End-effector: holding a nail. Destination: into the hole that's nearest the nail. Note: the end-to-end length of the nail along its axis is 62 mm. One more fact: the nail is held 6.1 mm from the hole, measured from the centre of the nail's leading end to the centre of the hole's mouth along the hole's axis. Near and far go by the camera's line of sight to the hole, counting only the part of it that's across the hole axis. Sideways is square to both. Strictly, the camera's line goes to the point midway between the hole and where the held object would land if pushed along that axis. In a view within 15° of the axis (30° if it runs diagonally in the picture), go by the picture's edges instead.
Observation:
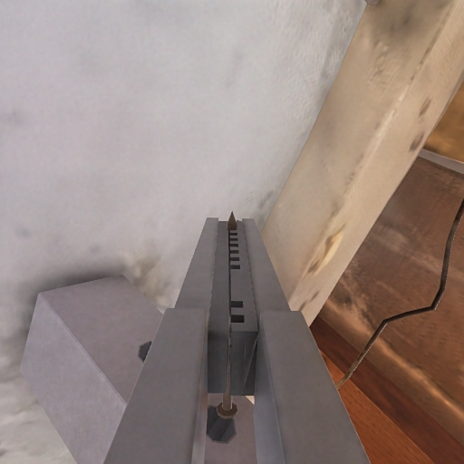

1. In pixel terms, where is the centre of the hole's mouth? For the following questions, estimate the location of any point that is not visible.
(218, 423)
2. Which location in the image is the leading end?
(227, 411)
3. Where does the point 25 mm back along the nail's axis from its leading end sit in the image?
(229, 335)
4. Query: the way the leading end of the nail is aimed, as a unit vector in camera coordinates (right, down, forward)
[-0.03, 0.99, 0.17]
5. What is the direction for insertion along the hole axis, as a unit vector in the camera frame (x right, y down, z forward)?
[-0.40, 0.85, 0.34]
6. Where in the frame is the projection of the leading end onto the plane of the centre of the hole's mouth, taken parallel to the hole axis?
(219, 423)
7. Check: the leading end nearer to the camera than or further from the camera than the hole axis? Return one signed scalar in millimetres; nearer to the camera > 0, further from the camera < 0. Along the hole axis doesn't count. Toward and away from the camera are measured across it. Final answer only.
-0.2
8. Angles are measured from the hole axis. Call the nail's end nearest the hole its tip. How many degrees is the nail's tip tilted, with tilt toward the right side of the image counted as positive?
25°
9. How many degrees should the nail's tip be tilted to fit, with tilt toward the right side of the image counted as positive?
-25°
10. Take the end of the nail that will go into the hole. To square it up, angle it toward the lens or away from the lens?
Away from the lens
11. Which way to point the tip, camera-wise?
Away from the camera.
